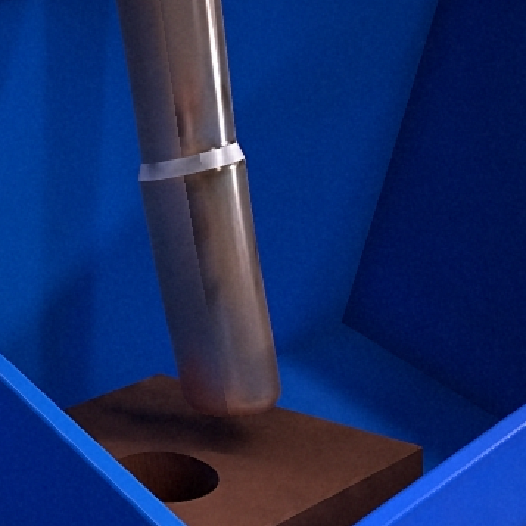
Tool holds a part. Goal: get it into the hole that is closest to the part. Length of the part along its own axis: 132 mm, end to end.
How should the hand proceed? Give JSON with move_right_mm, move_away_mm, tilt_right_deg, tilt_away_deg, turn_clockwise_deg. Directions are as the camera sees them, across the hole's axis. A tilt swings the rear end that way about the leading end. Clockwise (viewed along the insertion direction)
{"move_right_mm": -14.8, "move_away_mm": -14.3, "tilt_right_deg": 4, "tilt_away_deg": 1, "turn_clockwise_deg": 0}
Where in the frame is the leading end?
(231, 402)
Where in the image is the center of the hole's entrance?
(159, 475)
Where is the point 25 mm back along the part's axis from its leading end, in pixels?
(211, 276)
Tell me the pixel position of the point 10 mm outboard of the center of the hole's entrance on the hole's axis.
(152, 425)
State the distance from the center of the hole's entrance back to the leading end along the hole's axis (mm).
7.1
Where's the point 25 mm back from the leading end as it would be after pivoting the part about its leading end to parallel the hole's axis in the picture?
(220, 274)
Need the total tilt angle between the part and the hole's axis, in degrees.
4
